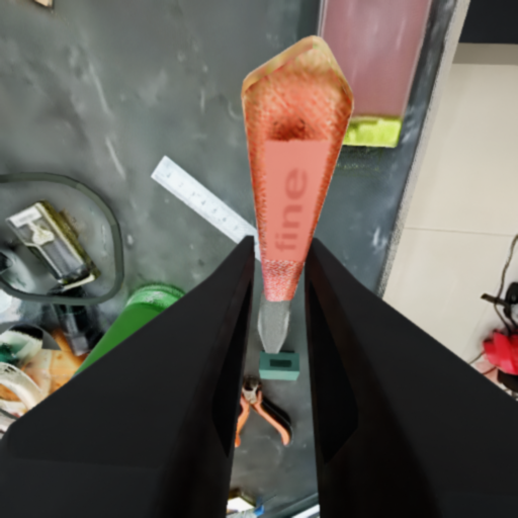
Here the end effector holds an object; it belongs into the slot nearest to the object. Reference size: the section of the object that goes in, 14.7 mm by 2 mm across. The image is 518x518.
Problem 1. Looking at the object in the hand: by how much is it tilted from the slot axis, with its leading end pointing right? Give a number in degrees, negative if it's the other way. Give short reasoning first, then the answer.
Leading end at (271, 352)
50 mm back along its center line: (274, 328)
If it were straight, that would be at (271, 330)
The difference has a component of 2.6 px right
At about 1.75 px/mm, that's 2.6 / 1.75 = 1.5 mm
Its back end leans asin(1.5 / 50) = 2° that way, so its leading end points left
Answer: -2
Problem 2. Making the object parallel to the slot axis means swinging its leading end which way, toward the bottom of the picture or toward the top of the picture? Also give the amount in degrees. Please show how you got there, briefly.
Leading end at (271, 352)
50 mm back along its center line: (274, 328)
If it were straight, that would be at (271, 330)
The difference has a component of 1.5 px toward the top of the picture
At about 1.71 px/mm, that's 1.5 / 1.71 = 0.9 mm
Its back end leans asin(0.9 / 50) = 1° that way, so its leading end points toward the bottom of the picture
Answer: 1° up
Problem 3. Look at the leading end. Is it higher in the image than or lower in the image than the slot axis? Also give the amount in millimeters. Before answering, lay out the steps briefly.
Leading end at (271, 352), slot at (280, 363)
Gap along the axis ≈ 24.9 mm
Pushed straight in, it lands at (271, 360)
Its miss has a component of 3.2 px toward the top of the picture
Scale that way ≈ 1.31 px/mm
Offset = 3.2 / 1.31 = 2.4 mm
Answer: 2.4 mm higher
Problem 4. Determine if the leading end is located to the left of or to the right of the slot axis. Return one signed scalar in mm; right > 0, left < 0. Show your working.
Leading end at (271, 352), slot at (280, 363)
Gap along the axis ≈ 24.9 mm
Pushed straight in, it lands at (271, 360)
Its miss has a component of 8.4 px left
Scale that way ≈ 1.26 px/mm
Offset = 8.4 / 1.26 = 6.7 mm
Answer: -6.7
